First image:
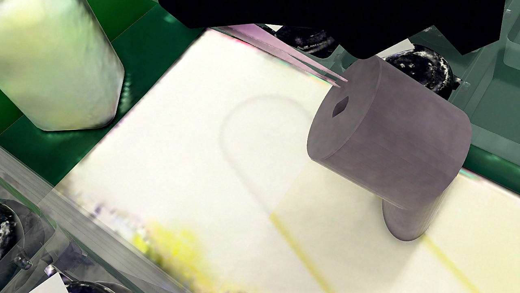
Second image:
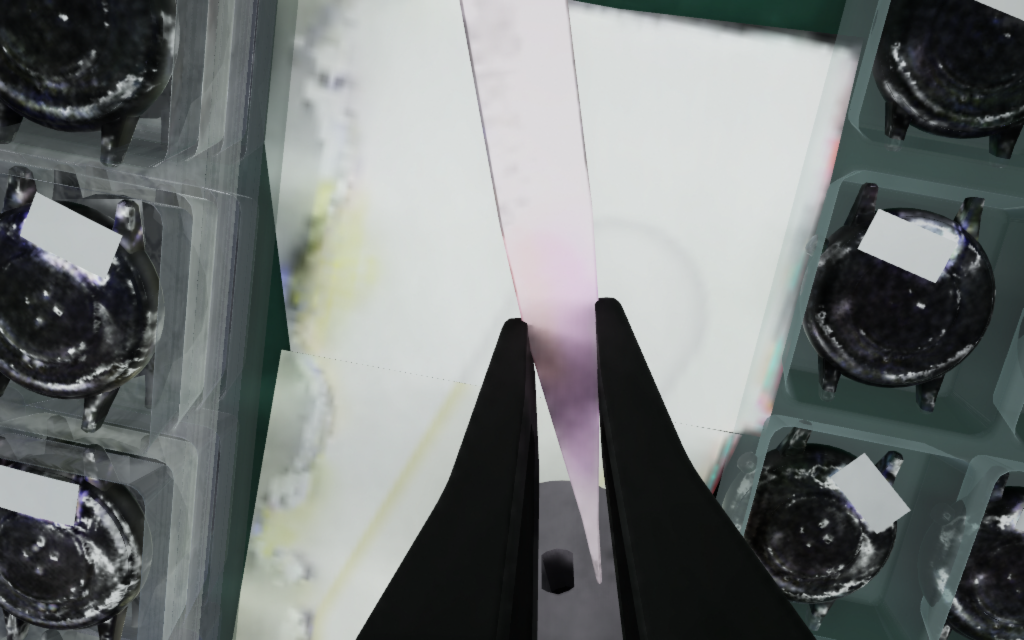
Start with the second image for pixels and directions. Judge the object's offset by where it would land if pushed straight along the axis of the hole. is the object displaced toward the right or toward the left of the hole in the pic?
toward the right

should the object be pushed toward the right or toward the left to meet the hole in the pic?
toward the left

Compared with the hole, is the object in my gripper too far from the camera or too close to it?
It's too close to the camera.

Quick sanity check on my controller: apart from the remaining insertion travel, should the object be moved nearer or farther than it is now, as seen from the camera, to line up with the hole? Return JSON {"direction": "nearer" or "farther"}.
{"direction": "farther"}

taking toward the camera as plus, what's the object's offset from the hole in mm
+2.7 mm

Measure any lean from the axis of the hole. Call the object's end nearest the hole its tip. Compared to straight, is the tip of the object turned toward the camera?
Yes

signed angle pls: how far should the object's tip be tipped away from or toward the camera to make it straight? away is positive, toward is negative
+4°
